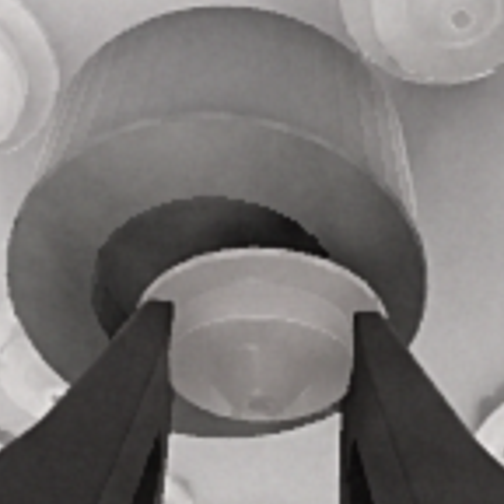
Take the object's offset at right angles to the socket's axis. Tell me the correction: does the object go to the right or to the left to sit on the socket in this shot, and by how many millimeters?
To the left, 5.6 millimeters
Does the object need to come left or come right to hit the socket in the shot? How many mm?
Left, 5.6 mm
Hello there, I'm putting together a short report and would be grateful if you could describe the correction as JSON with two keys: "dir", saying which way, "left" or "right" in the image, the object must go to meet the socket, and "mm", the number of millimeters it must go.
{"dir": "left", "mm": 5.6}
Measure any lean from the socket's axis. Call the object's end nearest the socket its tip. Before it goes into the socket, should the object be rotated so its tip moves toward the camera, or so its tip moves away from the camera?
It should be rotated so its tip moves away from the camera.
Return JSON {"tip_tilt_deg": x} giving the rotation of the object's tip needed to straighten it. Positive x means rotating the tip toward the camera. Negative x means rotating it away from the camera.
{"tip_tilt_deg": -12}
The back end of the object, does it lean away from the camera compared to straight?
Yes
